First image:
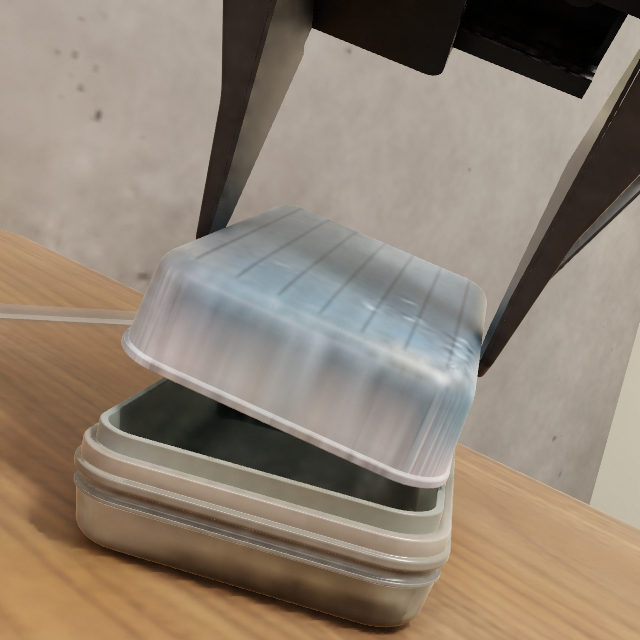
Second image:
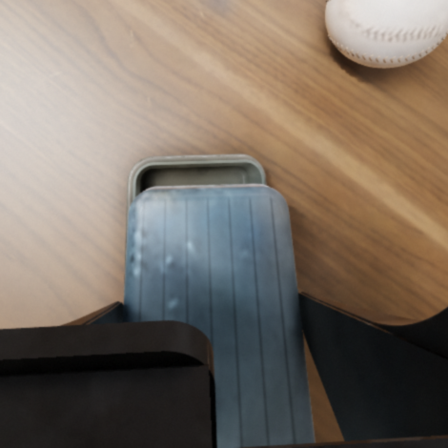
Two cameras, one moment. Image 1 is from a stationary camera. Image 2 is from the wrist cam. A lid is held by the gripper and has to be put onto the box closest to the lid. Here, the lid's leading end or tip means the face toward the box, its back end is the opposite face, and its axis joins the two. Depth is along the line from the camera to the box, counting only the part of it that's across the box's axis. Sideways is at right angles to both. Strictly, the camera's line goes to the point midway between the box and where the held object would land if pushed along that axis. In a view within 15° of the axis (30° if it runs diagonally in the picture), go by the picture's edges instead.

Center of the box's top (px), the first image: [307, 408]
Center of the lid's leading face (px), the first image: [323, 353]
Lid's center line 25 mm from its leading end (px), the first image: [358, 269]
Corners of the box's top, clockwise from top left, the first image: [81, 423], [226, 339], [453, 399], [444, 525]
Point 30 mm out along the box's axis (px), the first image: [335, 295]
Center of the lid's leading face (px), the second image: [211, 319]
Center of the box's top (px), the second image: [203, 276]
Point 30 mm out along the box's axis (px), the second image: [215, 299]
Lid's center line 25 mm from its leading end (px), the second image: [212, 342]
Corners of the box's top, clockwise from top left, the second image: [132, 162], [263, 158], [282, 402], [126, 428]
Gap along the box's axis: 12.0 mm
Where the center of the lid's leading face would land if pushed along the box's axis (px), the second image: [206, 308]
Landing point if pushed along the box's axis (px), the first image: [313, 395]
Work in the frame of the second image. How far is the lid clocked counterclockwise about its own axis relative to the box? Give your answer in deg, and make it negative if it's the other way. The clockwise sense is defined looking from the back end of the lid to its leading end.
-1
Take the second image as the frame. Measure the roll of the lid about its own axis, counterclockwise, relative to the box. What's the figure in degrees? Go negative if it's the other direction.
-1
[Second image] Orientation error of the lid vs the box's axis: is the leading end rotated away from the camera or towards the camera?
Away
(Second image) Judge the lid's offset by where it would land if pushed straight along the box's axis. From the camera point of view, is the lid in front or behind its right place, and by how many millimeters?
Behind, 13.6 mm
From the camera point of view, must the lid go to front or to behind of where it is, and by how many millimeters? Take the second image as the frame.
To front, 13.6 mm
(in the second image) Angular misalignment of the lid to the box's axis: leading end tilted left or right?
Right
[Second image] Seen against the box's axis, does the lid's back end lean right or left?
Left
